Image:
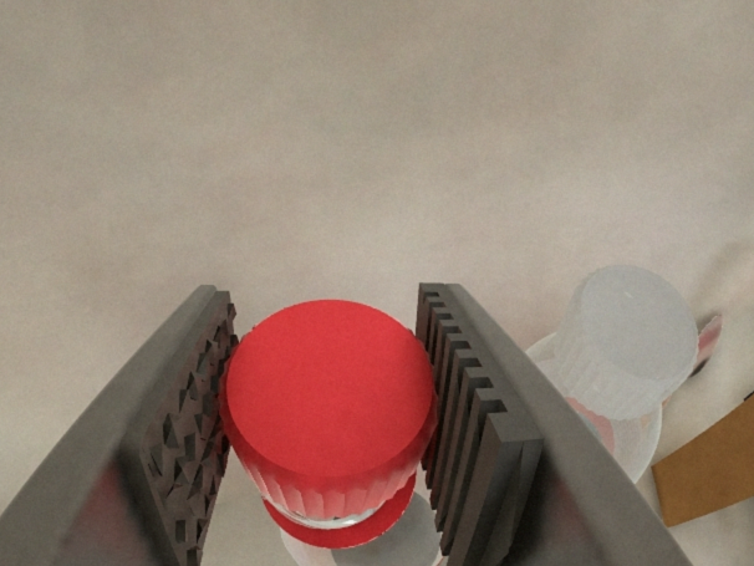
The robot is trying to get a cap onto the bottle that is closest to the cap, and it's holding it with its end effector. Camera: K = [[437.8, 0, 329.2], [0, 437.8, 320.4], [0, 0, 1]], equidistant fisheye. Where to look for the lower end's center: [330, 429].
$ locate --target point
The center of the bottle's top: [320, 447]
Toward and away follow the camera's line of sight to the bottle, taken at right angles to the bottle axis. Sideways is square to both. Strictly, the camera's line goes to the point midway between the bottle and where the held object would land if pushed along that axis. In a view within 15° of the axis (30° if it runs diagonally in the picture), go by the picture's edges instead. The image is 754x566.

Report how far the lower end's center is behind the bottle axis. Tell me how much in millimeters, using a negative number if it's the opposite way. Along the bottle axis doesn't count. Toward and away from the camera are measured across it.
1

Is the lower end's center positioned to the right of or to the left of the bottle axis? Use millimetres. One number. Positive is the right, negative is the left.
3

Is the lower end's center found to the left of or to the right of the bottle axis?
Right
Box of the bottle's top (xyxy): [250, 382, 394, 520]
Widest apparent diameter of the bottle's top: 149 px
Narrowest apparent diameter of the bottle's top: 138 px
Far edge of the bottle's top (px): [287, 391]
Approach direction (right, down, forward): [0.18, 0.55, 0.82]
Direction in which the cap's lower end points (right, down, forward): [0.01, 0.63, 0.78]
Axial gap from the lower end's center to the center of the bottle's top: 4 mm
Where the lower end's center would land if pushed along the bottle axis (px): [334, 436]
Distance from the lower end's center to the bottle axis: 3 mm
